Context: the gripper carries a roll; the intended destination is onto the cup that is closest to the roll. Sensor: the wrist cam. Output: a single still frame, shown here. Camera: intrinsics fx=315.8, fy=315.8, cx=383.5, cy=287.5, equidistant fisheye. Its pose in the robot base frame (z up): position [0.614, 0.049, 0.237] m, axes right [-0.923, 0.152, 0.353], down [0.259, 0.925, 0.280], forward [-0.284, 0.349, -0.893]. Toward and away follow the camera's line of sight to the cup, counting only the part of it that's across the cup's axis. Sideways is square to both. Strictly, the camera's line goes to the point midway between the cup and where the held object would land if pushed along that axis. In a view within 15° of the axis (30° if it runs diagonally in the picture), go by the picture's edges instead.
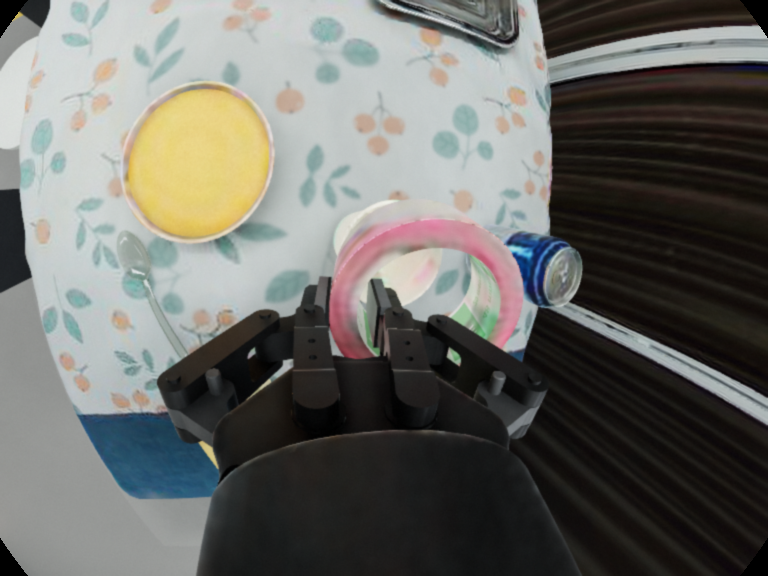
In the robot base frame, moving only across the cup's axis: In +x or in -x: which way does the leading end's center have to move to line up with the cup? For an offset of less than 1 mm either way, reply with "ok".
+x
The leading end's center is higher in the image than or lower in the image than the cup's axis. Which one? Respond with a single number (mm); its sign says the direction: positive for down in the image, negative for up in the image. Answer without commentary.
+7.9
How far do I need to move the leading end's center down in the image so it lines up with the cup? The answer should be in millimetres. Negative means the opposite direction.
-7.9
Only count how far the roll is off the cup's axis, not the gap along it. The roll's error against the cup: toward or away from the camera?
Away
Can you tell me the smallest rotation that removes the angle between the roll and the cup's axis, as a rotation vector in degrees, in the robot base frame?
[7, -15, 0]
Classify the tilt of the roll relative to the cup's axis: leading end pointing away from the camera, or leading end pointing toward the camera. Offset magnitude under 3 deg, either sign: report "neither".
Away
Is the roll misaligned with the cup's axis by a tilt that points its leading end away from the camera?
Yes
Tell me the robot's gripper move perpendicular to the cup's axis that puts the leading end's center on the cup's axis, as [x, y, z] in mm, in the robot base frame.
[3.0, -12.9, 0.0]
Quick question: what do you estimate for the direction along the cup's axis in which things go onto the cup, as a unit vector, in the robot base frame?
[0.00, 0.00, -1.00]
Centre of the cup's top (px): [394, 255]
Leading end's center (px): [415, 280]
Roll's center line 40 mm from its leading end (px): [429, 312]
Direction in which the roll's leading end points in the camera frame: [-0.11, -0.45, 0.89]
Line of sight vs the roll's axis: 28 deg
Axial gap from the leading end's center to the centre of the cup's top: 22.6 mm
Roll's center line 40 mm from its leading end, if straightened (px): [447, 299]
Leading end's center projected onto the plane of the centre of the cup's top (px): [401, 272]
